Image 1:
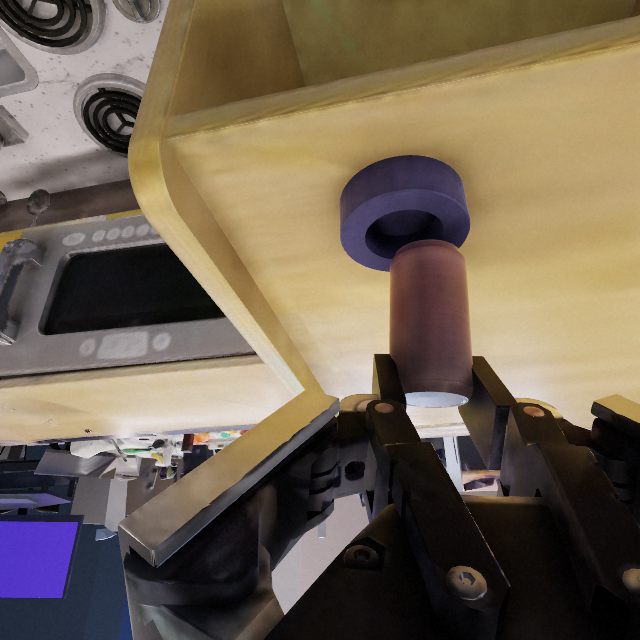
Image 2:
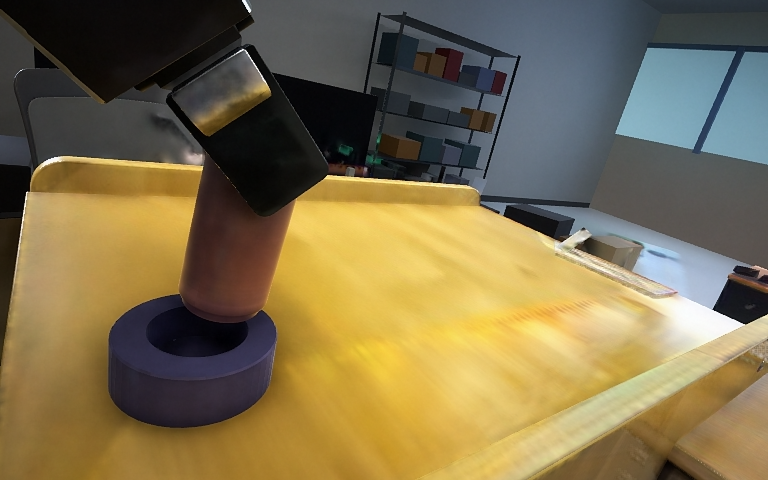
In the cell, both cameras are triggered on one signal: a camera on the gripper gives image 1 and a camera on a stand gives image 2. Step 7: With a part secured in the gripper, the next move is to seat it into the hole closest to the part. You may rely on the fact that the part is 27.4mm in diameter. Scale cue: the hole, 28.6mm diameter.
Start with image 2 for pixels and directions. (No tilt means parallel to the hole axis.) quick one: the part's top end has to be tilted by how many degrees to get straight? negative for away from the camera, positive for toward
-3.0°
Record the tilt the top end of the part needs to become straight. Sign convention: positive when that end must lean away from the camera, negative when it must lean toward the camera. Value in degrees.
3.0°
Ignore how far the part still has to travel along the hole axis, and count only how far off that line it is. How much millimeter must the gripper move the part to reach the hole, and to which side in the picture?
5.8 mm to the left
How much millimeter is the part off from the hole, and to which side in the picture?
5.8 mm to the right
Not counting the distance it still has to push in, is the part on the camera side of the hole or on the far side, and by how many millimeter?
On the far side, 9.6 mm.
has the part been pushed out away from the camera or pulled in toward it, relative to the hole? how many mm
pushed out away from the camera, 9.6 mm
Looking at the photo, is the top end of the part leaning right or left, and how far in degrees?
Right, 6.5°
